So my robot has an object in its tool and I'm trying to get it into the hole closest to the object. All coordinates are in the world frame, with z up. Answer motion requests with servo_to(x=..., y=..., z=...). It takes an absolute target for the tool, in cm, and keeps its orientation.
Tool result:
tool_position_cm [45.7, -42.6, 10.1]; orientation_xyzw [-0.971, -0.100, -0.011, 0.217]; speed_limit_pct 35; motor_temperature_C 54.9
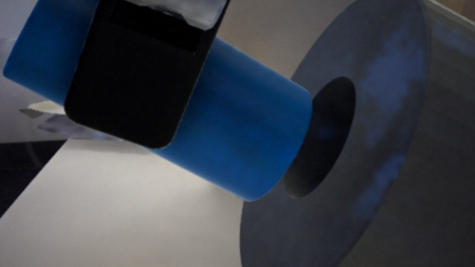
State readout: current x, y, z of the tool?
[45.7, -42.6, 10.1]
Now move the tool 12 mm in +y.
servo_to(x=45.7, y=-41.4, z=10.1)
